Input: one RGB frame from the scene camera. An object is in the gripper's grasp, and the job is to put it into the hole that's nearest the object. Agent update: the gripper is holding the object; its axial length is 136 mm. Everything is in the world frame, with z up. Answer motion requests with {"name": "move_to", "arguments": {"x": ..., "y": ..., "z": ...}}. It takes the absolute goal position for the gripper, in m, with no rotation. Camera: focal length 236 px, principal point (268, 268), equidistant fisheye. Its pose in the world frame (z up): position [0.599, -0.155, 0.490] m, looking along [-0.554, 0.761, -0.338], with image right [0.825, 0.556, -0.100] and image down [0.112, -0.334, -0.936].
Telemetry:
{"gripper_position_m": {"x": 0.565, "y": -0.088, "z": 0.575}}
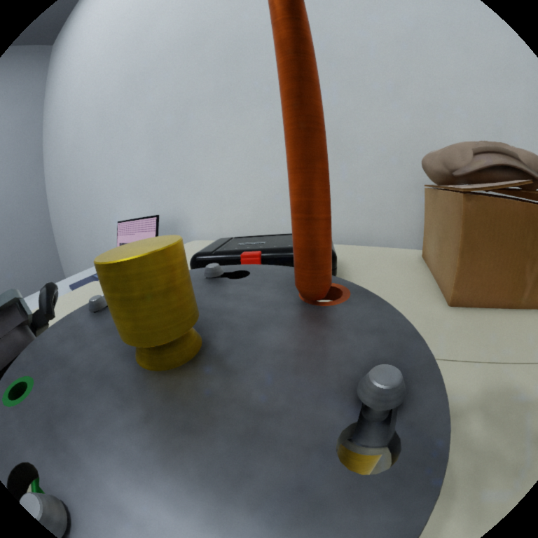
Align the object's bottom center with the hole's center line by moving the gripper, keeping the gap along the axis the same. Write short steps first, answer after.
Now at {"x": 0.565, "y": -0.088, "z": 0.575}
Move by {"x": 0.002, "y": 0.005, "z": 0.000}
x: 0.565 + 0.002 = 0.567
y: -0.088 + 0.005 = -0.083
z: 0.575 + 0.000 = 0.575
So: {"name": "move_to", "arguments": {"x": 0.567, "y": -0.083, "z": 0.575}}
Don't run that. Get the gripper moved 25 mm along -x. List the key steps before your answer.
Now at {"x": 0.565, "y": -0.088, "z": 0.575}
Move by {"x": -0.025, "y": 0.000, "z": 0.000}
x: 0.565 - 0.025 = 0.540
y: -0.088 + 0.000 = -0.088
z: 0.575 + 0.000 = 0.575
So: {"name": "move_to", "arguments": {"x": 0.540, "y": -0.088, "z": 0.575}}
